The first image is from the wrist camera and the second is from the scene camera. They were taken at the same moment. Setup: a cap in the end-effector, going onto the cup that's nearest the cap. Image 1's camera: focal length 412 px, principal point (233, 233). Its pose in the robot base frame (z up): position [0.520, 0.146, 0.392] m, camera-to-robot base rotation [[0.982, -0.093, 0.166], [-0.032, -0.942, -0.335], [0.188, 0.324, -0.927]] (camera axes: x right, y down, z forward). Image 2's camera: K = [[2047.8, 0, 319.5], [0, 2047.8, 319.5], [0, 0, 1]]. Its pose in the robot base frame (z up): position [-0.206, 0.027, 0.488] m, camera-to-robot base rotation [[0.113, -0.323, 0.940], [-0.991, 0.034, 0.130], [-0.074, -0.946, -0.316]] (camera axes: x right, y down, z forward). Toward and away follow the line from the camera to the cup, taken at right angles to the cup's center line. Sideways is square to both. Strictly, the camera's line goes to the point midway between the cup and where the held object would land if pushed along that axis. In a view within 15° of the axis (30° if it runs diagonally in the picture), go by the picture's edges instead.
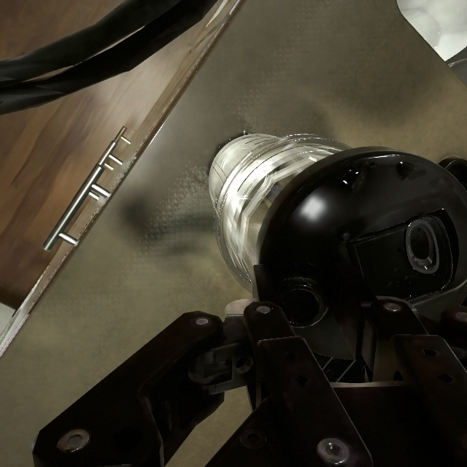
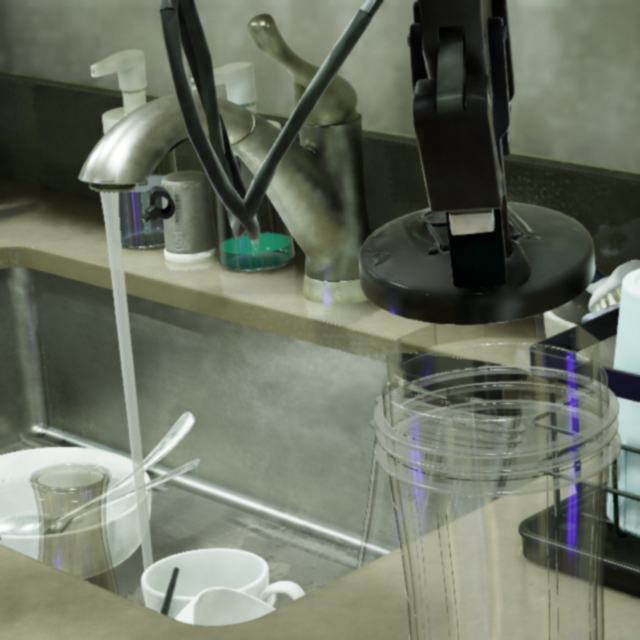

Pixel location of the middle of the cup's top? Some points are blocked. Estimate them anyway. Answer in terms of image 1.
(323, 242)
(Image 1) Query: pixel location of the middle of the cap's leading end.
(361, 254)
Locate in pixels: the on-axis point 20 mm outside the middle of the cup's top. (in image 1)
(339, 257)
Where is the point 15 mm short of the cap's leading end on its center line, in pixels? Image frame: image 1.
(374, 268)
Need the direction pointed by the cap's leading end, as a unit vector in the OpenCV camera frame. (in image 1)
[-0.07, -0.33, 0.94]
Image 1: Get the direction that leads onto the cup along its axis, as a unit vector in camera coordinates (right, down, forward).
[-0.19, -0.32, 0.93]
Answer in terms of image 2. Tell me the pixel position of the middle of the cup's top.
(492, 348)
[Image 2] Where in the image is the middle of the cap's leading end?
(476, 274)
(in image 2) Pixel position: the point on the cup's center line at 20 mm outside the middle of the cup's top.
(490, 303)
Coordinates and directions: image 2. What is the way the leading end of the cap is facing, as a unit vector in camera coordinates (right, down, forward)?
[0.09, 0.90, 0.43]
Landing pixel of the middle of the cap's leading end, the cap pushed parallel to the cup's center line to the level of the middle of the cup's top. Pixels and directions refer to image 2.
(480, 345)
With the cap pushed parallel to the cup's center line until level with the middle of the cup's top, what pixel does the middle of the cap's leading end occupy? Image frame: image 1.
(333, 232)
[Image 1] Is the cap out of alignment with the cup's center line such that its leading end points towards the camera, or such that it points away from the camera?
Away
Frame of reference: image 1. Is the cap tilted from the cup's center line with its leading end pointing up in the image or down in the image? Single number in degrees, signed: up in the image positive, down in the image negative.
5
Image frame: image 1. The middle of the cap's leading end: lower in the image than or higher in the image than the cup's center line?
Higher
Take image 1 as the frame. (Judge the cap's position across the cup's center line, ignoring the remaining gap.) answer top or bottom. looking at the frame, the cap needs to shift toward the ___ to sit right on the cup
bottom
